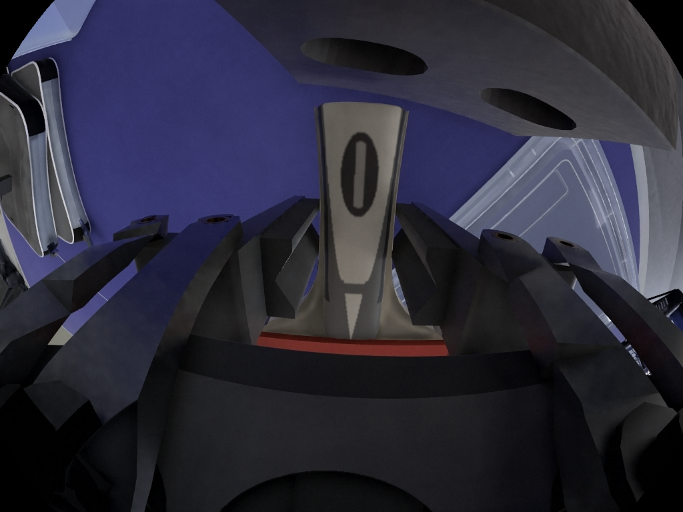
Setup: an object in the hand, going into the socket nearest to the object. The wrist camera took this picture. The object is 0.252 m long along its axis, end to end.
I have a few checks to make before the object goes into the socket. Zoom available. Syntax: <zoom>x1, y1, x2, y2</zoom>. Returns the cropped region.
<zoom>160, 0, 580, 420</zoom>
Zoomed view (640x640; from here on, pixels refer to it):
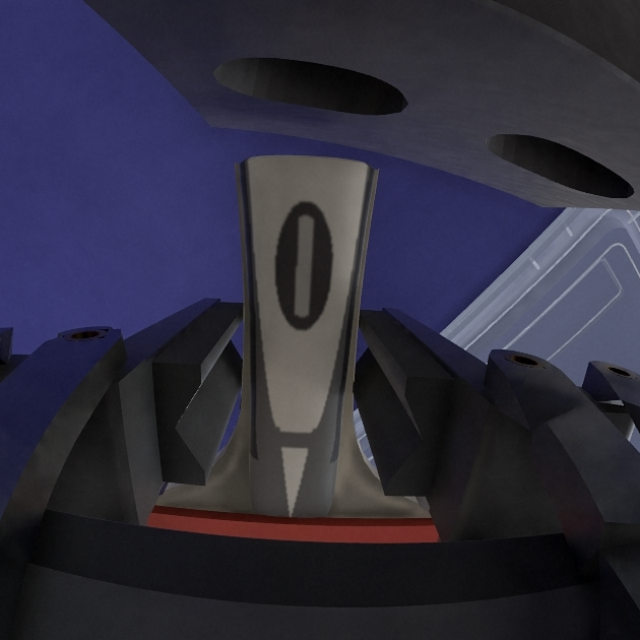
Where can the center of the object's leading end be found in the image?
(306, 164)
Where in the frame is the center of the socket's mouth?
(310, 87)
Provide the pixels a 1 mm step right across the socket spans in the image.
5.0
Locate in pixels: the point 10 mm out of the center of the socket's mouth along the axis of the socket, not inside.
(302, 131)
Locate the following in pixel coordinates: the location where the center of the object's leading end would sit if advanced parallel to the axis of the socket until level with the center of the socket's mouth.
(315, 114)
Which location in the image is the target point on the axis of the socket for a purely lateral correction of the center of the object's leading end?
(299, 148)
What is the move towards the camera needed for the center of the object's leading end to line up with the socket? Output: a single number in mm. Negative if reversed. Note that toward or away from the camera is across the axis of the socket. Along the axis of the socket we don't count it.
+20
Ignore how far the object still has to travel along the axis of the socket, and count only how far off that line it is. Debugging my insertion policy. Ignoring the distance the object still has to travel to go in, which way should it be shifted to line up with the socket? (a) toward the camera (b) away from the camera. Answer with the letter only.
a
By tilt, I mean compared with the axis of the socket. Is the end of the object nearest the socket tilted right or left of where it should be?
left
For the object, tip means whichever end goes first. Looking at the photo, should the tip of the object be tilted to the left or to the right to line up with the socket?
To the right.
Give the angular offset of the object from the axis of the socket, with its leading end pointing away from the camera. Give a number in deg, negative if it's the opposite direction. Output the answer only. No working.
+2
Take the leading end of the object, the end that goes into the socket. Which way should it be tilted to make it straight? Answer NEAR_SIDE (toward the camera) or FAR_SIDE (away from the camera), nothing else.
NEAR_SIDE
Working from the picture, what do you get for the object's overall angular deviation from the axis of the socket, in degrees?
8
